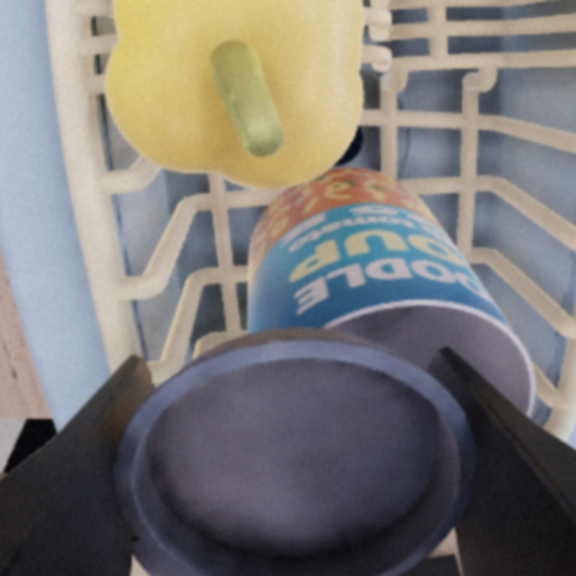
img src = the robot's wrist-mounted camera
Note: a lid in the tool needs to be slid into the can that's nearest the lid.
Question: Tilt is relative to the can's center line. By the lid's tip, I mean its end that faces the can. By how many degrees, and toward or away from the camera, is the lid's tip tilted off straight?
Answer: 6 degrees, away from the camera.
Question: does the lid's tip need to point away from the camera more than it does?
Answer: no
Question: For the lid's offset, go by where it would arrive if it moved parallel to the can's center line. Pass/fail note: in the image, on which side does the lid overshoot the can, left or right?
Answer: Left
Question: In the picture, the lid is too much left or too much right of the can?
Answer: Too much left
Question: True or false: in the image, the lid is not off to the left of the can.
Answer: False
